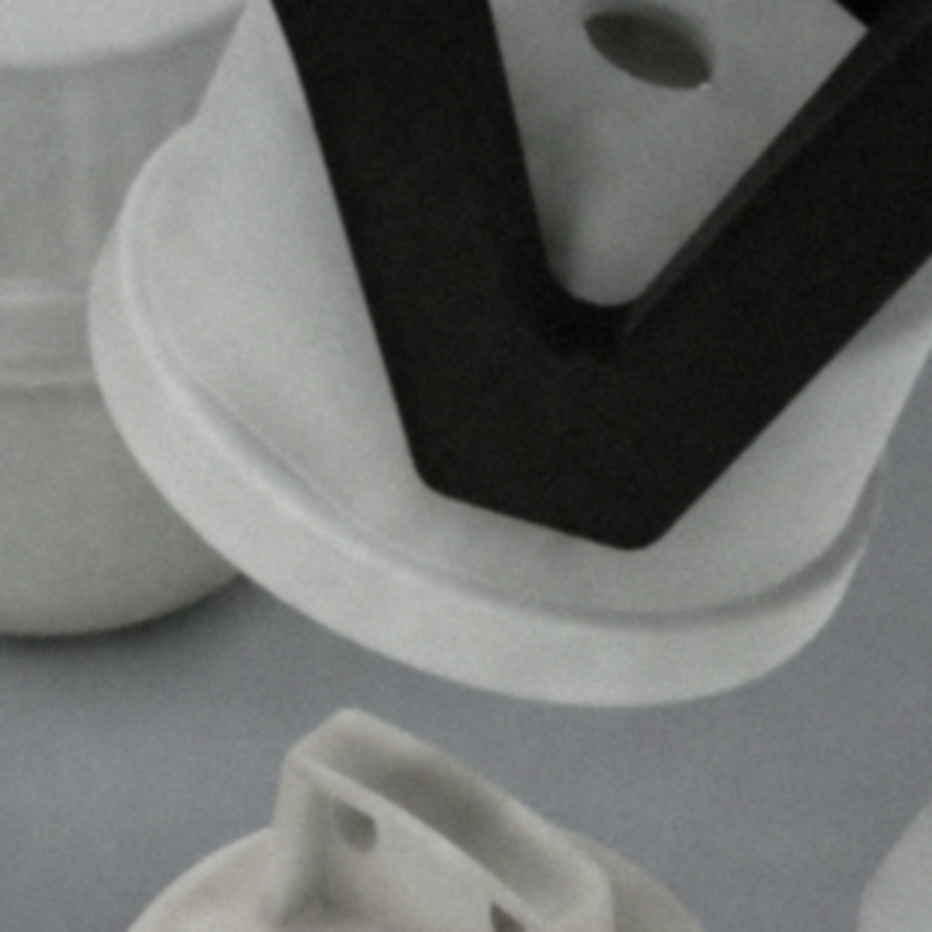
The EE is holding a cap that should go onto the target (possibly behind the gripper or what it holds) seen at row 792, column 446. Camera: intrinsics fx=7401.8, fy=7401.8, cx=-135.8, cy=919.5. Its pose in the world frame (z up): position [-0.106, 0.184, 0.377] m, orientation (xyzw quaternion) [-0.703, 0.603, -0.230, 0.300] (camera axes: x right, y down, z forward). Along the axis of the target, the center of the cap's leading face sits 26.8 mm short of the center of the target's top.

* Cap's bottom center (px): [472, 420]
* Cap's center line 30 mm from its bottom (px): [647, 53]
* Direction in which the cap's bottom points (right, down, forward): [-0.29, 0.68, 0.67]
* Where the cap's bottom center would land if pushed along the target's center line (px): [464, 729]

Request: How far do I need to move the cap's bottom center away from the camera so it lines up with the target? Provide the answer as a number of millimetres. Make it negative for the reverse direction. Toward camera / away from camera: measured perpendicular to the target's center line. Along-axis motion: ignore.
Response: -5.9

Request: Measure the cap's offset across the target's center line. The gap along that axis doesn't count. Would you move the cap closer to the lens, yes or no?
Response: Yes

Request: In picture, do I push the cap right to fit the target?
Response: No

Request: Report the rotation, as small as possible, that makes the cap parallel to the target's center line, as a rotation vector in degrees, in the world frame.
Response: [-19, -4, 0]

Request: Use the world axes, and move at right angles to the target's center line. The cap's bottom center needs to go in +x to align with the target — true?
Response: No

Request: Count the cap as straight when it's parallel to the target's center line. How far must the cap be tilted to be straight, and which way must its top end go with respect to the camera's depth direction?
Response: 3 degrees, top end toward the camera

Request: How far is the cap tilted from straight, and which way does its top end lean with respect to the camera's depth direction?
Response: 3 degrees, top end away from the camera

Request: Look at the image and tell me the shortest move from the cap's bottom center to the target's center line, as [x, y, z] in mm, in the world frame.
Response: [-6.0, 0.5, 0.0]

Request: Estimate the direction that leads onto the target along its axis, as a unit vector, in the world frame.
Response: [0.00, 0.00, -1.00]

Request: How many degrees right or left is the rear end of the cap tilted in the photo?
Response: 19° right.
